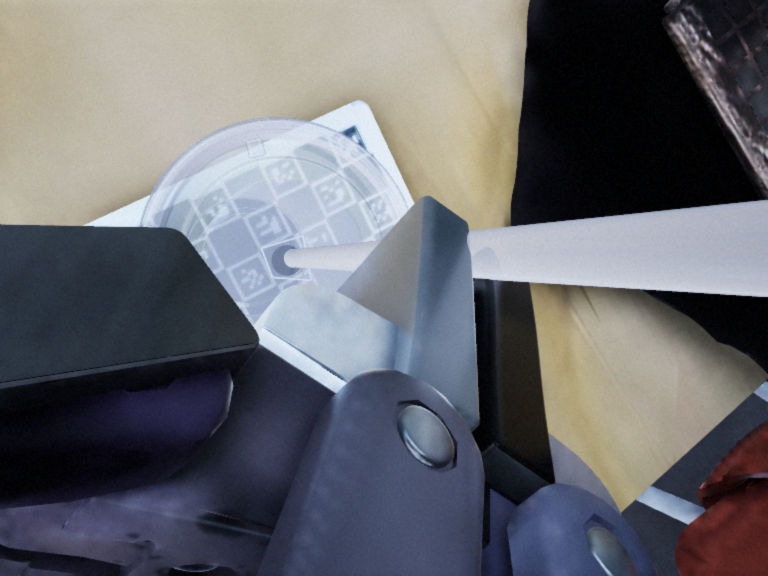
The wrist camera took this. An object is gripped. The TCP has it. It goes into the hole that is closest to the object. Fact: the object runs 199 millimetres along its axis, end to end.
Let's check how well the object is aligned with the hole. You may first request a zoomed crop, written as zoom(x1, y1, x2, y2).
zoom(240, 220, 340, 320)
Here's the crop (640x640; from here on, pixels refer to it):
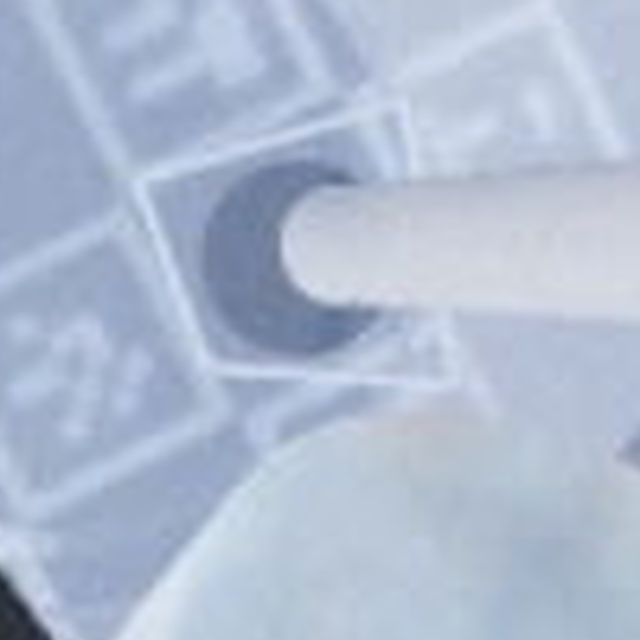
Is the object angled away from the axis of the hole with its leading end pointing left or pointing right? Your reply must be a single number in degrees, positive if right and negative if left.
0.5
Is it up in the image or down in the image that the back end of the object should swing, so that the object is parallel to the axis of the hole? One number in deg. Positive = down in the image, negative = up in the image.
0.3
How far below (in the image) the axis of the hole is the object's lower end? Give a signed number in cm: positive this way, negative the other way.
-0.1
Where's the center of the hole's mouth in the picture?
[329, 253]
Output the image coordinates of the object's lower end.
[340, 245]
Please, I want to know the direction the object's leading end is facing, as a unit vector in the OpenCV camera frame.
[-0.28, -0.04, 0.96]
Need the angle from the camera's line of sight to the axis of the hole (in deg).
9.0°
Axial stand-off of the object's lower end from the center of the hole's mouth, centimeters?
Can't tell exactly from nearly end-on: roughly 1.3 to 3.8 cm. A side view would help.
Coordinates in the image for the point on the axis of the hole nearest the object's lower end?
[393, 254]
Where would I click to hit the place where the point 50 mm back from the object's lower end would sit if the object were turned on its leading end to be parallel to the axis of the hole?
[541, 248]
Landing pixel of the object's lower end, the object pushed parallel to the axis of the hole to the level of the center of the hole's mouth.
[280, 244]
